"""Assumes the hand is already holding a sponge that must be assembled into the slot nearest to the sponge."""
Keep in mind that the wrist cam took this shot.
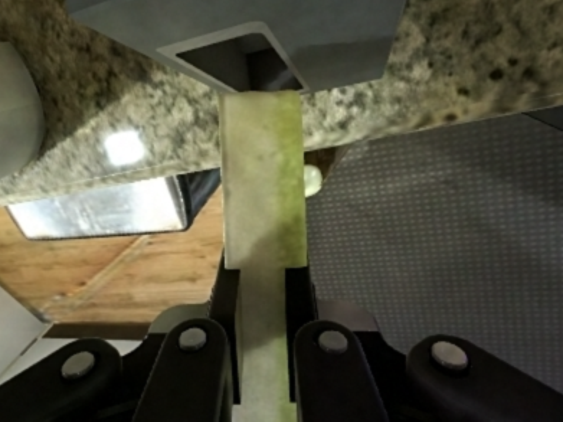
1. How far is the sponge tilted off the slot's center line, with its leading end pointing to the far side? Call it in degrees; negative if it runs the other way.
-5
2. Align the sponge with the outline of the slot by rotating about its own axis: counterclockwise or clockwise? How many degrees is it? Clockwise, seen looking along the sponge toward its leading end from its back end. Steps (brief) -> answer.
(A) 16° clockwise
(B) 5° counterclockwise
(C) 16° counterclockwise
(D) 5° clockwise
Across its leading end, its midline runs from [228, 104] to [289, 101]
Matched to the slot, that would run from [230, 105] to [288, 100]
So it's rolled about 16° clockwise
=> C
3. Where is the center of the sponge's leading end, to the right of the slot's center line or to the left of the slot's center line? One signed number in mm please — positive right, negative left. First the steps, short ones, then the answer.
Leading end at [258, 103], slot at [255, 76]
Gap along the axis ≈ 9.6 mm
Pushed straight in, it lands at [255, 77]
Its miss has a component of 0.5 px left
Scale that way ≈ 2.78 px/mm
Offset = 0.5 / 2.78 = 0.2 mm
=> -0.2
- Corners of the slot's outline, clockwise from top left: [173, 54], [261, 30], [304, 88], [252, 99]
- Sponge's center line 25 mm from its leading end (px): [262, 172]
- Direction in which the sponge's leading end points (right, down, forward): [-0.05, -1.00, -0.01]
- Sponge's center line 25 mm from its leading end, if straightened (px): [268, 172]
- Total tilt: 8°
